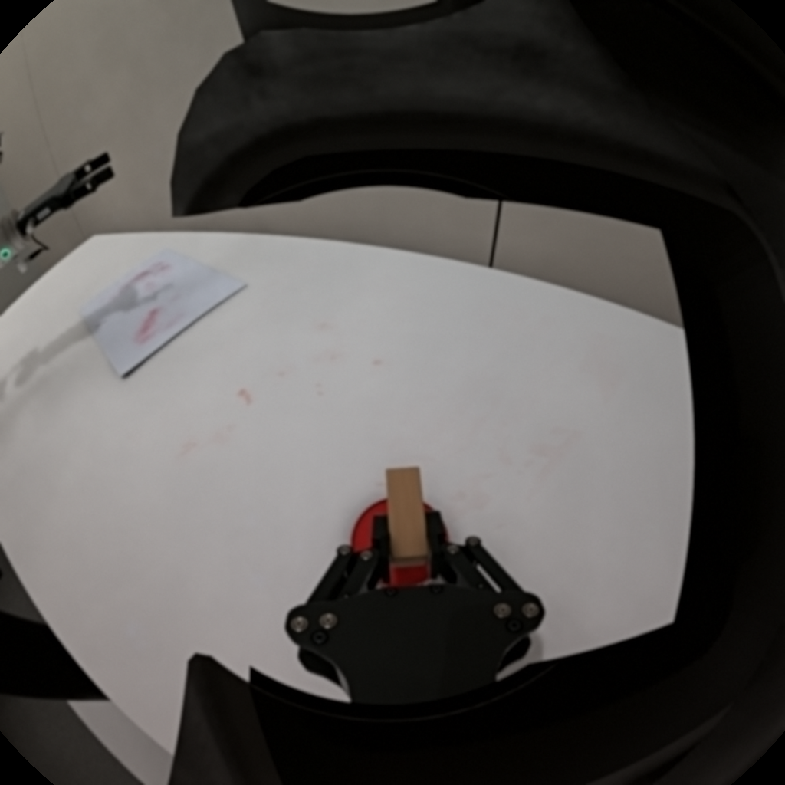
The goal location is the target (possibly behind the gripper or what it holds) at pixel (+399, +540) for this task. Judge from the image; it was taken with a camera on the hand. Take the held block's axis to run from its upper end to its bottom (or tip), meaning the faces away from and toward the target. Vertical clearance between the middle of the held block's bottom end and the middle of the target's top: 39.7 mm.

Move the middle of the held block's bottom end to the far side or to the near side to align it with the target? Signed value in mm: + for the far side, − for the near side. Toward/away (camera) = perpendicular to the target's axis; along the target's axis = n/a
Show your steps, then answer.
Bottom at (405, 526), target at (399, 540)
Gap along the axis ≈ 39.7 mm
Pushed straight on, it lands at (404, 544)
Its miss has a component of 4.3 px to the near side
Scale that way ≈ 1.47 px/mm
Offset = 4.3 / 1.47 = 2.9 mm
Answer: +2.9
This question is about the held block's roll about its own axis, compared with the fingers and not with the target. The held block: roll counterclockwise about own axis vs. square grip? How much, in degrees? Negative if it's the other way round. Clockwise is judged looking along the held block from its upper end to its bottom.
+1
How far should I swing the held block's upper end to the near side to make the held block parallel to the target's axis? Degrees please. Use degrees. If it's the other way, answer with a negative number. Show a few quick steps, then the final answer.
If it were straight, the held block would be seen about 18° from end-on
It's seen about 15° from end-on
Its upper end leans 18 - 15 = 3° to the near side, so its bottom points to the far side
Answer: -3
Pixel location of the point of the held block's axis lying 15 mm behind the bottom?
(405, 518)
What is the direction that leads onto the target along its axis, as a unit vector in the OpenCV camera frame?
[0.02, 0.63, 0.78]
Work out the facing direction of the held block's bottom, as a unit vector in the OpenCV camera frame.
[0.02, 0.59, 0.80]
